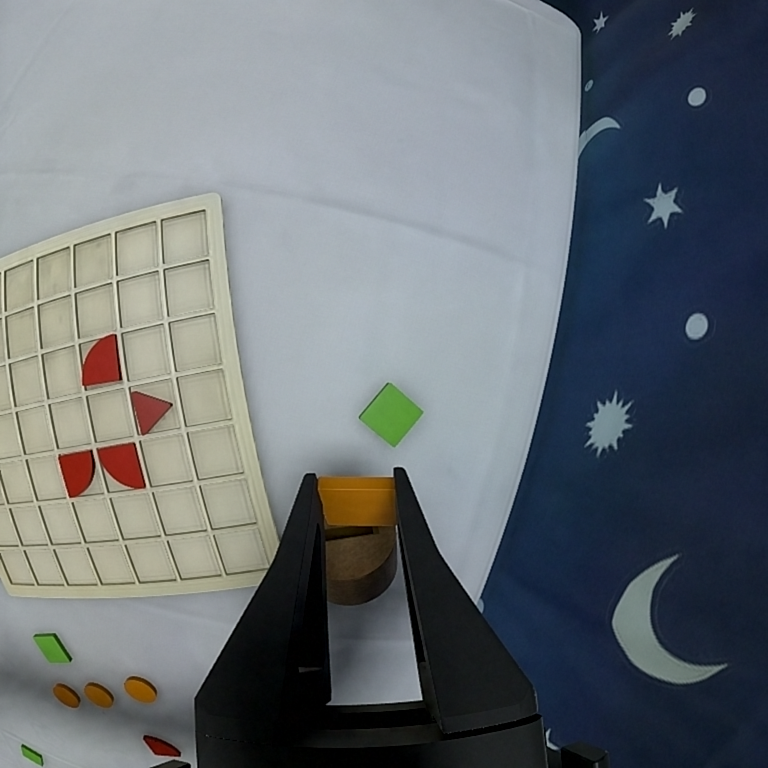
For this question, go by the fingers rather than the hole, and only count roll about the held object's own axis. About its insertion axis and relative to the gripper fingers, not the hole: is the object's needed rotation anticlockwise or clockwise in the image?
anticlockwise
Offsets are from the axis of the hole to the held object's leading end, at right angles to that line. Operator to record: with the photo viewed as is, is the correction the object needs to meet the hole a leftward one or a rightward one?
Leftward
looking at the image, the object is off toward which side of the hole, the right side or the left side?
the right side
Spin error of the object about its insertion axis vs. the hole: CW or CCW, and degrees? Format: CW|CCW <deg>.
CW 12
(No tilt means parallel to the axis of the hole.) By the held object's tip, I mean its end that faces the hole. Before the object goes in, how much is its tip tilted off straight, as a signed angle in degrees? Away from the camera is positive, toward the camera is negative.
+6°
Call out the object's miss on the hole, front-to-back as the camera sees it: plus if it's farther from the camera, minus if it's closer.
-12.6 mm
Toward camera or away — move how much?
12.6 mm away from the camera.
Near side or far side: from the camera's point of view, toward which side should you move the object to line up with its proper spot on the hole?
Far side
